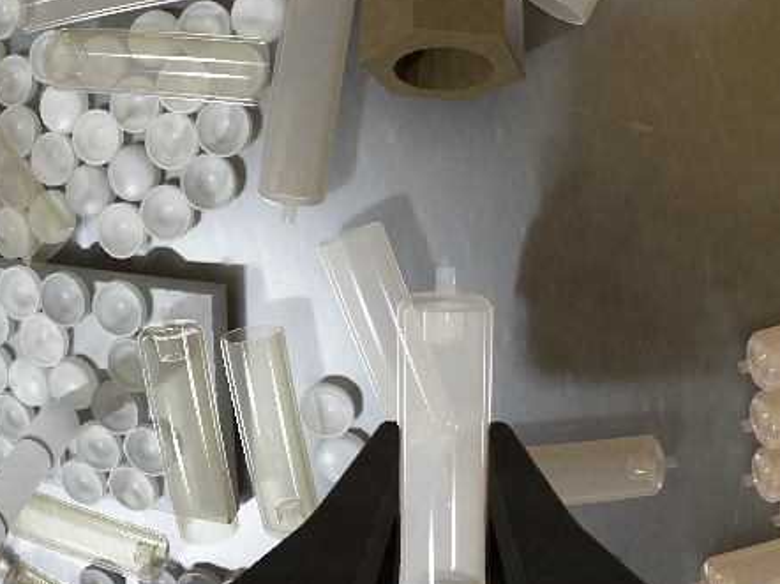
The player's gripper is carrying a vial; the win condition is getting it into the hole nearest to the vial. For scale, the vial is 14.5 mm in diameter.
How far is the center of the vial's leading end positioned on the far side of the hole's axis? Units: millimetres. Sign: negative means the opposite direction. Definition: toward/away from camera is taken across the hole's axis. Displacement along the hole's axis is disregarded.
-3
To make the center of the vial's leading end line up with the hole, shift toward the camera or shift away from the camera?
away
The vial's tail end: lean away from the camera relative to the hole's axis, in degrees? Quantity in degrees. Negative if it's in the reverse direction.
+14.1
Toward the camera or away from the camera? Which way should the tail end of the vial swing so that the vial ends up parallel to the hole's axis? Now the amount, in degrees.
toward, 14.1°
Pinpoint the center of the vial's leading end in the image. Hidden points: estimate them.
(445, 268)
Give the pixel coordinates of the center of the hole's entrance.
(443, 70)
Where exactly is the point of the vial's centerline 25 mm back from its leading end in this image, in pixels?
(444, 428)
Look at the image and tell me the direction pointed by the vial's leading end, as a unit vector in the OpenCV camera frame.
[0.01, -1.00, -0.04]
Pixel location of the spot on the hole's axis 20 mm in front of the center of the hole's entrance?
(442, 184)
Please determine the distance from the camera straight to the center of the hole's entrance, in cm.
11.7 cm
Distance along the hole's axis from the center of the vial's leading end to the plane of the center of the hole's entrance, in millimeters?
34 mm
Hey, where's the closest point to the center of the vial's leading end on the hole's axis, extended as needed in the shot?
(442, 271)
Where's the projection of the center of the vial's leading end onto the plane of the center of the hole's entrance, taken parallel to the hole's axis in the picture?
(446, 62)
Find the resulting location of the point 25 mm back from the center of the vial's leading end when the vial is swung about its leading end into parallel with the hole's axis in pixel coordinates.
(444, 436)
